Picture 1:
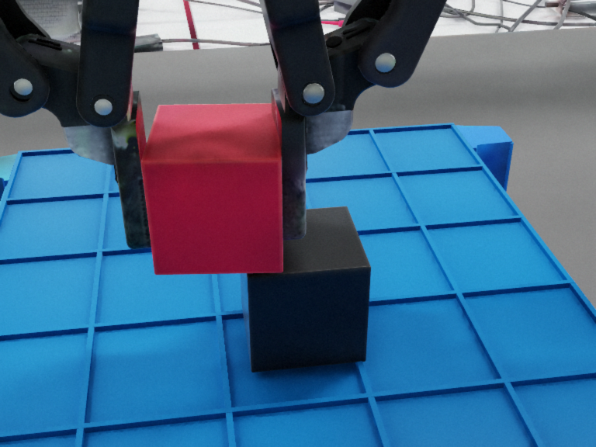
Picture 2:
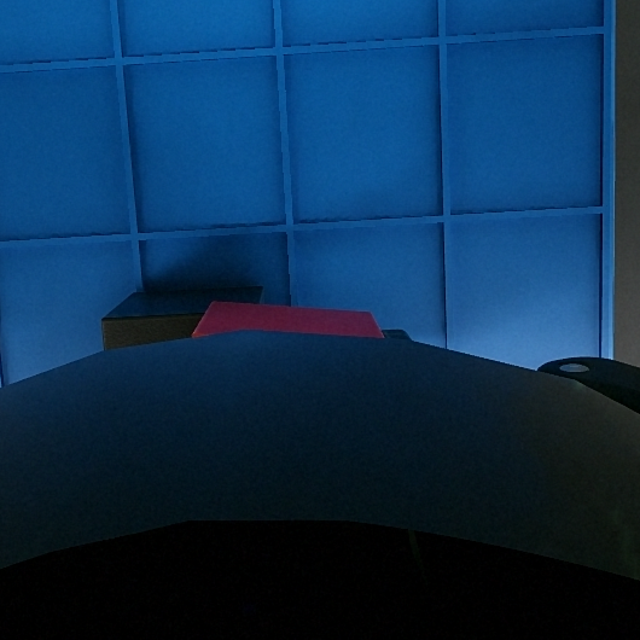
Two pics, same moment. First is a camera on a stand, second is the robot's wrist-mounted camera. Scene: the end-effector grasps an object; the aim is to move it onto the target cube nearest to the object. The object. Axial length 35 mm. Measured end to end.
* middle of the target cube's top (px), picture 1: [300, 238]
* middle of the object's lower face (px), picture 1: [222, 239]
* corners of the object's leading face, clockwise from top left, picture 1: [168, 209], [282, 207], [283, 273], [154, 275]
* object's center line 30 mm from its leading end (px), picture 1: [216, 146]
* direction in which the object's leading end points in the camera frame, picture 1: [0.00, 0.85, 0.53]
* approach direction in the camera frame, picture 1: [0.00, 0.85, 0.52]
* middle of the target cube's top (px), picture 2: [184, 390]
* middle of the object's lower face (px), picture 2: [286, 383]
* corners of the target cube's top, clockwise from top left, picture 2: [99, 317], [257, 309], [267, 461], [113, 468]
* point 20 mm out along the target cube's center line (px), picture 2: [170, 419]
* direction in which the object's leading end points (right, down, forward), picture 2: [0.02, -0.15, 0.99]
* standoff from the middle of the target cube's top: 2.6 mm
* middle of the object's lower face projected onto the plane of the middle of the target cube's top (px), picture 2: [286, 380]
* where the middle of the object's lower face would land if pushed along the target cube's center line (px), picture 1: [223, 247]
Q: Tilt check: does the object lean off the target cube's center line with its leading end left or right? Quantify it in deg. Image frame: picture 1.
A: 0 degrees
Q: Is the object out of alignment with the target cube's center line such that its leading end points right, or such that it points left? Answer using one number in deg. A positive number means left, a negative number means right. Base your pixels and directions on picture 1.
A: 0
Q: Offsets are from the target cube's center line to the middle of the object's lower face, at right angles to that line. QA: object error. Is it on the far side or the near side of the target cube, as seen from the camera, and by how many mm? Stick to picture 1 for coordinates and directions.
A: Near side, 3.3 mm
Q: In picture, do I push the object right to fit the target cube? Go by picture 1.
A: Yes
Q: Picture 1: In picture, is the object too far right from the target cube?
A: No
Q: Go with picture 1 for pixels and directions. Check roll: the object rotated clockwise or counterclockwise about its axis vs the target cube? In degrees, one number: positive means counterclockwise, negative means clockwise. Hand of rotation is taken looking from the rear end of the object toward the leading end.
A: -7
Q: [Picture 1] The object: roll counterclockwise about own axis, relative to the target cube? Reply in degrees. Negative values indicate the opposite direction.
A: -7
